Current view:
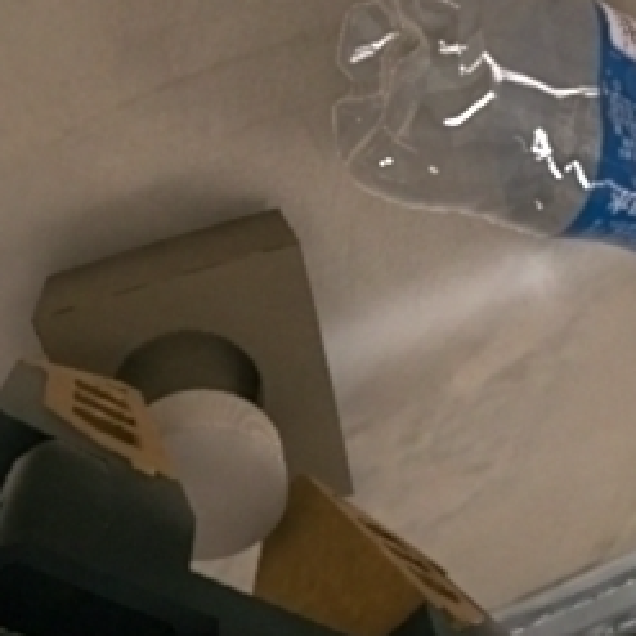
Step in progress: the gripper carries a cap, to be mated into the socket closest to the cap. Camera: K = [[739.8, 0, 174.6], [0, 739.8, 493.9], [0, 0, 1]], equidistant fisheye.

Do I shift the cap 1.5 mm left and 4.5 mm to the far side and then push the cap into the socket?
Not yet. That move goes the wrong way. Move the cap 1.5 mm left and 4.5 mm to the near side. Then guide it straight in.

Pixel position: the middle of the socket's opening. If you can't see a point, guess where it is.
(187, 400)

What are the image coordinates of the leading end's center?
(200, 462)

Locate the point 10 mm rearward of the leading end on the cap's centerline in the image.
(202, 488)

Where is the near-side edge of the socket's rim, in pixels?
(180, 330)

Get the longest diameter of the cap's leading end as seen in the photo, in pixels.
164 px

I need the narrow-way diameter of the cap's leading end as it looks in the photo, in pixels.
136 px

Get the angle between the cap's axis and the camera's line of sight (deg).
34 degrees

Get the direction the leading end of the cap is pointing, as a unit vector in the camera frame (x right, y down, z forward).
[-0.01, -0.59, 0.81]

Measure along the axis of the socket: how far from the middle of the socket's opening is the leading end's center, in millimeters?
19.6 mm

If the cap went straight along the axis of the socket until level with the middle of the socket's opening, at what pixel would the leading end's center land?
(195, 416)
